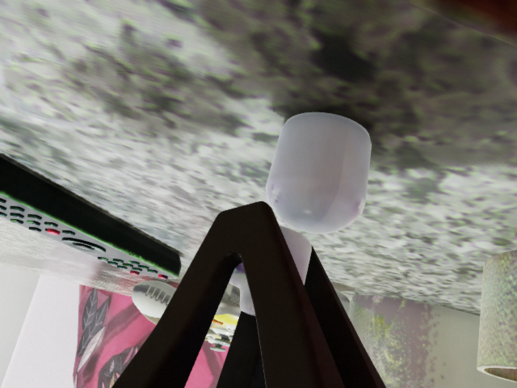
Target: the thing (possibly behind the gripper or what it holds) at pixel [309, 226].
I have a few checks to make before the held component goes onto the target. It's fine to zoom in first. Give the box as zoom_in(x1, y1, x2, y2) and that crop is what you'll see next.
zoom_in(170, 90, 390, 310)
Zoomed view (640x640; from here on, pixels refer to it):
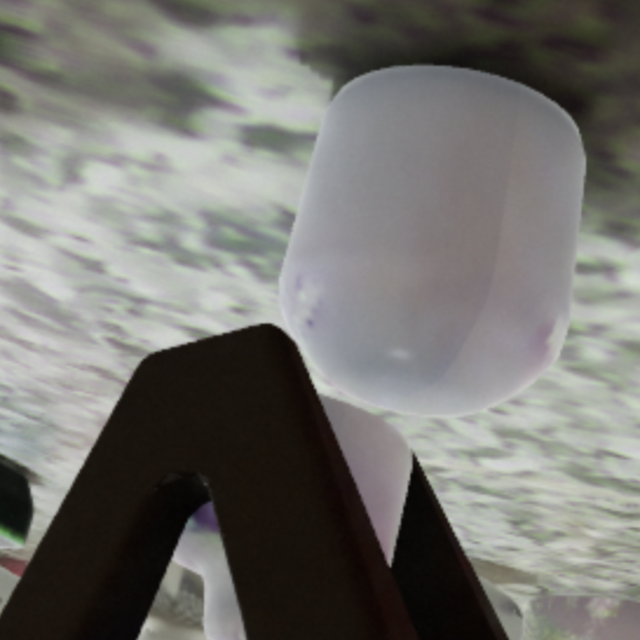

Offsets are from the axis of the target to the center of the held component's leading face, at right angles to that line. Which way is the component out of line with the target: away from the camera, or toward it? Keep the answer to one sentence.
It is out of line toward the camera.

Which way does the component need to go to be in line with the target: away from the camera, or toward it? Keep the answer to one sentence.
It needs to go away from the camera.

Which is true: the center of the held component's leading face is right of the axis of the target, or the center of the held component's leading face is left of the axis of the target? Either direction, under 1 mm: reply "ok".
Left

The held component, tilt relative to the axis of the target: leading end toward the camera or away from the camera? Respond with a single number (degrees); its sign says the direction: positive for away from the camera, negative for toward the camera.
+5

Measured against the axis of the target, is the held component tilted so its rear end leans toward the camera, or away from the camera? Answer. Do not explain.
Toward
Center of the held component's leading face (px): (293, 427)
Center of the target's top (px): (405, 396)
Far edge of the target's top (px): (398, 419)
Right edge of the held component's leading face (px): (414, 452)
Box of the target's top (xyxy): [322, 366, 489, 424]
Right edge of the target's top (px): (490, 413)
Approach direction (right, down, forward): [0.21, -0.92, 0.33]
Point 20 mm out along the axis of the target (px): (369, 593)
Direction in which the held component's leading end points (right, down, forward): [0.20, -0.89, 0.41]
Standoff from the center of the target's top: 7.9 mm
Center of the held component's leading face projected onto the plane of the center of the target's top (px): (309, 348)
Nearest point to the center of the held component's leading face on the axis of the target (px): (391, 472)
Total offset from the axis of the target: 13.7 mm
